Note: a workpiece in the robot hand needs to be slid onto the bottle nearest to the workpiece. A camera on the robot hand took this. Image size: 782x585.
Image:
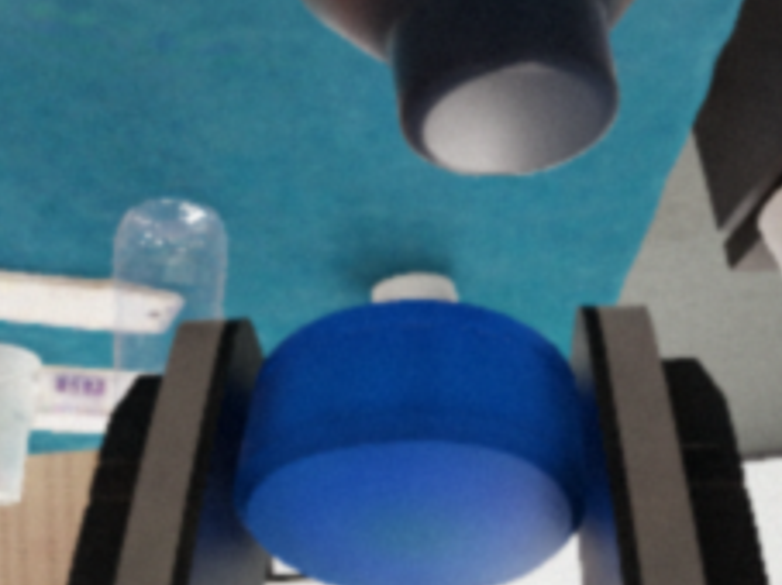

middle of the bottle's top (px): [512, 126]
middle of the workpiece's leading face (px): [415, 410]
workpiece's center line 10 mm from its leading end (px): [414, 488]
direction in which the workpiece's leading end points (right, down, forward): [-0.02, -0.77, 0.64]
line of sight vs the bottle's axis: 56°
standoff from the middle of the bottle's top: 36 mm
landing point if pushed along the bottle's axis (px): [392, 129]
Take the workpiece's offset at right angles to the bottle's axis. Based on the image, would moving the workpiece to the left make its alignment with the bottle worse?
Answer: Yes
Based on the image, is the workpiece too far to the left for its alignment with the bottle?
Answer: Yes
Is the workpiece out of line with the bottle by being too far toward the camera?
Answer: Yes
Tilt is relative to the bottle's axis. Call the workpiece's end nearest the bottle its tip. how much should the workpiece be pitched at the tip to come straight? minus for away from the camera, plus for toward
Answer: +25°
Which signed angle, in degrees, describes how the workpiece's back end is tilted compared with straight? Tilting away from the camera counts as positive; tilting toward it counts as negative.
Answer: -25°
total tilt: 25°
